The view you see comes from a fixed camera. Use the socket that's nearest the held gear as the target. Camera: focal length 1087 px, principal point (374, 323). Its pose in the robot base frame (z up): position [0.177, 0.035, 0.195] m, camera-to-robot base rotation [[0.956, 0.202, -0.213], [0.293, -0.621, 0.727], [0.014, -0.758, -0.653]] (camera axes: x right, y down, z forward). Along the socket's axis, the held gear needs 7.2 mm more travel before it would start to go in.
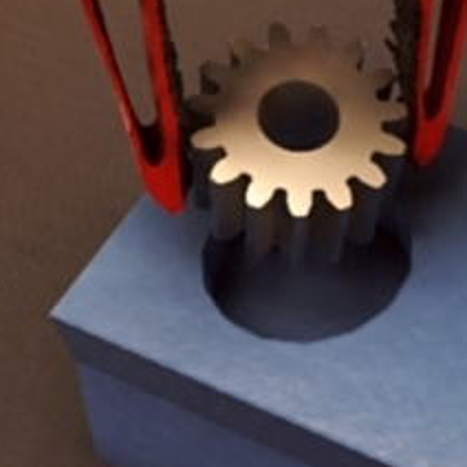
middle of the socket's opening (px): (306, 252)
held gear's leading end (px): (292, 179)
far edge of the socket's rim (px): (290, 173)
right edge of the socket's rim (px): (410, 231)
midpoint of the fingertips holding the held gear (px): (301, 166)
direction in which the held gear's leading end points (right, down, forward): [-0.12, 0.35, 0.93]
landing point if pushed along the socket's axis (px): (296, 200)
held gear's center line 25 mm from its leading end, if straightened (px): (274, 93)
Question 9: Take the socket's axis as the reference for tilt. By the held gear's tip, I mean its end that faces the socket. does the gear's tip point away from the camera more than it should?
yes
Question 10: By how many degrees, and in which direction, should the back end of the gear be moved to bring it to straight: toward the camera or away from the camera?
15°, away from the camera
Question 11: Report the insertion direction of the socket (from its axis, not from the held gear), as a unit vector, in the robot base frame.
[0.00, 0.29, -0.96]
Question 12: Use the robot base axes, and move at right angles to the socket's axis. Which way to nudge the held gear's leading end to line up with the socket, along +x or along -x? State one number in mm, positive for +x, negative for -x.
6.5
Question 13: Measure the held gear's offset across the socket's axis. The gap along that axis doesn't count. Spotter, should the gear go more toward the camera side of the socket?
Yes
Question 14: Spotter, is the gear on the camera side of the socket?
No
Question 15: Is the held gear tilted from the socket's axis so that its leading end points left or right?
left
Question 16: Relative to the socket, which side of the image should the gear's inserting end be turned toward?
Right
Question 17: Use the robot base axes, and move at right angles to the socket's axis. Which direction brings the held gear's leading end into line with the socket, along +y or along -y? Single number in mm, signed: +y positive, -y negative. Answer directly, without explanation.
-12.2
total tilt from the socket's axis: 17°
